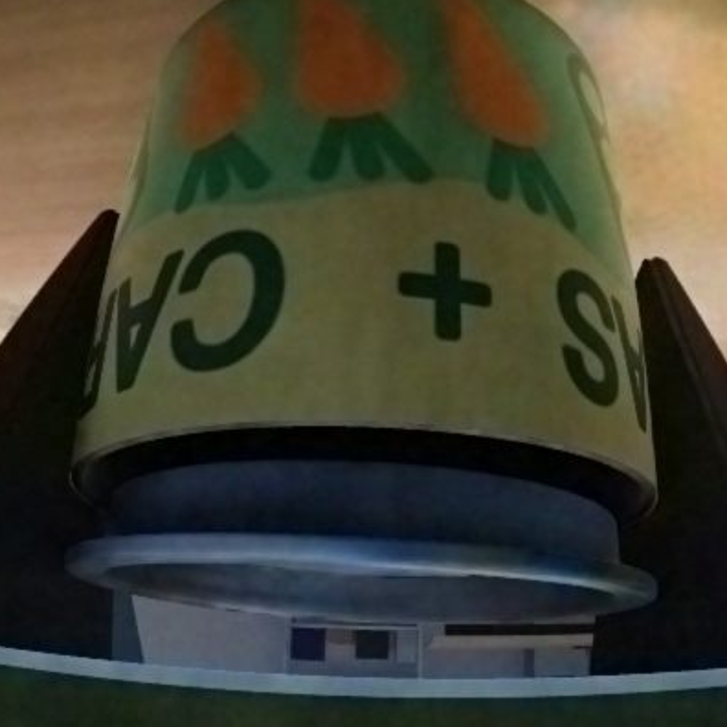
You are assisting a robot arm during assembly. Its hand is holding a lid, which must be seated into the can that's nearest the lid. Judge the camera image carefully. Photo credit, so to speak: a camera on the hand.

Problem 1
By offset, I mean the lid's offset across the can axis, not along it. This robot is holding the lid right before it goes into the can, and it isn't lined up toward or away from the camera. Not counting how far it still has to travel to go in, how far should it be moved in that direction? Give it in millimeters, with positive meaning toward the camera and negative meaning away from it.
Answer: +4 mm
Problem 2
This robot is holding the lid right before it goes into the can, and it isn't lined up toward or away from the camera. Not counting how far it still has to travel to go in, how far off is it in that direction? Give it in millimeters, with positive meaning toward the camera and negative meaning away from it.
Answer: -4 mm
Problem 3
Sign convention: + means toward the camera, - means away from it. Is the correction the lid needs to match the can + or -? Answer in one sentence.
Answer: The correction is +.
